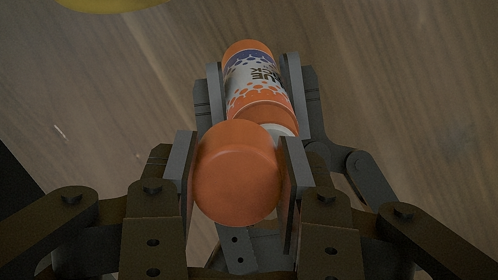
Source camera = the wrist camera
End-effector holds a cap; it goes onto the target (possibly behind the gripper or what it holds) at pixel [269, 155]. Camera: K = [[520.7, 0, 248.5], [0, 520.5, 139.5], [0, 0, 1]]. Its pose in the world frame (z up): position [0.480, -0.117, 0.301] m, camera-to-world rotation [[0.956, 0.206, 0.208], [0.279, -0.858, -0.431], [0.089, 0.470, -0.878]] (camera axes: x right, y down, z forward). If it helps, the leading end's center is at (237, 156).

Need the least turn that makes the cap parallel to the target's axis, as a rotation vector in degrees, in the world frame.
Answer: [6, 6, 0]

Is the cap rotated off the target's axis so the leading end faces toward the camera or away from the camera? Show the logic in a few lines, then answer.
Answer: If it were straight, the cap would be seen about 30° from end-on
It's seen about 22° from end-on
Its tail end leans 30 - 22 = 8° toward the camera, so its leading end points away from the camera
Answer: Away

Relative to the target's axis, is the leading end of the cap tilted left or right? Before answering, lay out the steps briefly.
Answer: Leading end at (237, 156)
20 mm back along its center line: (237, 182)
If it were straight, that would be at (241, 189)
The difference has a component of 3.0 px left
At about 3.29 px/mm, that's 3.0 / 3.29 = 0.9 mm
Its tail end leans asin(0.9 / 20) = 3° that way, so its leading end points right
Answer: Right

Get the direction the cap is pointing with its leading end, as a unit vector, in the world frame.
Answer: [0.10, -0.11, -0.99]

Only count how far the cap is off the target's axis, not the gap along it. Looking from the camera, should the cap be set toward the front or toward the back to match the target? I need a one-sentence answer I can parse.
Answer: It should be set toward the back.

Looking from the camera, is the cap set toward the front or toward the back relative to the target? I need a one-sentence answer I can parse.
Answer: It is set toward the front.

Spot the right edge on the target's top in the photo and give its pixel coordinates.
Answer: (300, 148)

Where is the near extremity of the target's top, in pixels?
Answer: (264, 127)

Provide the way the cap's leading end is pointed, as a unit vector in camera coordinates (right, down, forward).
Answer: [-0.02, -0.35, 0.94]

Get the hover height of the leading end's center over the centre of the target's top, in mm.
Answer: 8.6

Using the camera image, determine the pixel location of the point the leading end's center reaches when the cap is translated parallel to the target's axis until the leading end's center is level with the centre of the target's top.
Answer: (235, 144)

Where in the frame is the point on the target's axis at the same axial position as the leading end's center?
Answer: (272, 167)
